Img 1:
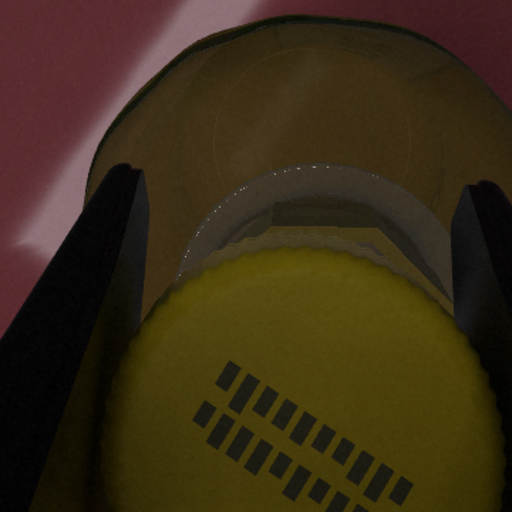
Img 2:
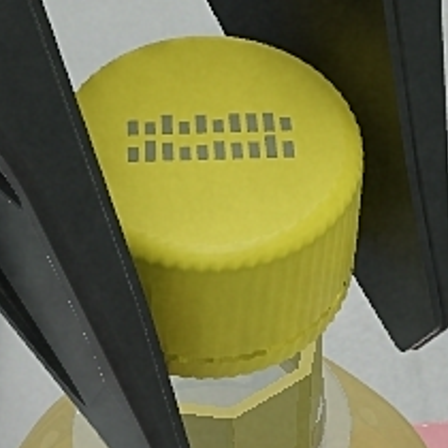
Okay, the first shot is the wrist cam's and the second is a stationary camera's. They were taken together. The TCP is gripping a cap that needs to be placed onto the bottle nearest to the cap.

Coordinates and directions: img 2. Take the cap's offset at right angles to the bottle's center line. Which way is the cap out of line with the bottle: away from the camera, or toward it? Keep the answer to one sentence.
It is out of line away from the camera.
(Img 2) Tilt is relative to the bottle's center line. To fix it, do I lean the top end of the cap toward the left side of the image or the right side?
Left side
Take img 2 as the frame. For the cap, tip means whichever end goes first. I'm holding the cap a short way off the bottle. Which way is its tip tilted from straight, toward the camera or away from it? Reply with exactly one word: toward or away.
away
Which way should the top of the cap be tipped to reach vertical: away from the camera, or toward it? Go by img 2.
away
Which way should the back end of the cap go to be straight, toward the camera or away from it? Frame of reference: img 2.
Away from the camera, by 6°.
